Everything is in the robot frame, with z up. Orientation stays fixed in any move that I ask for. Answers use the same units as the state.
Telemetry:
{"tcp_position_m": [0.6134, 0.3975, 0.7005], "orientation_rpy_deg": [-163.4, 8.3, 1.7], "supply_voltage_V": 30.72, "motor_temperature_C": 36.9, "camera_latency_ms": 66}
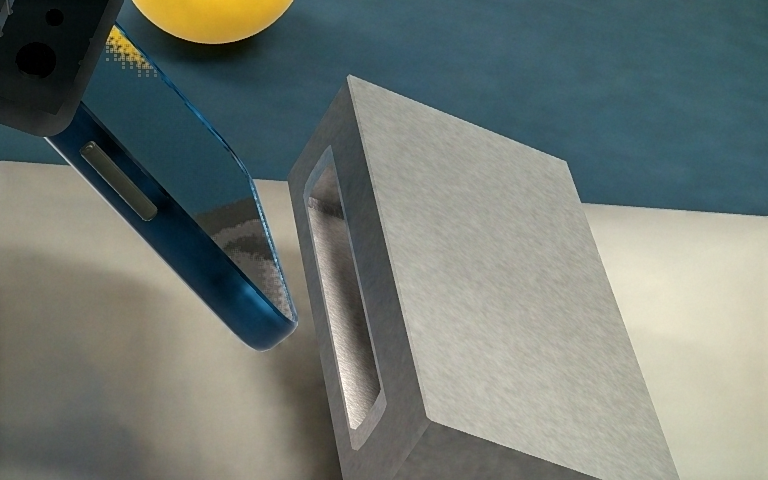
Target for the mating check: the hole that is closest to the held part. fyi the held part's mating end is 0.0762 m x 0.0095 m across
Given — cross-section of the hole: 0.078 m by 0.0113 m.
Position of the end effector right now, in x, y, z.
[0.6134, 0.3975, 0.7005]
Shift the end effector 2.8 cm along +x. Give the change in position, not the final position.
[0.0280, 0.0000, 0.0000]
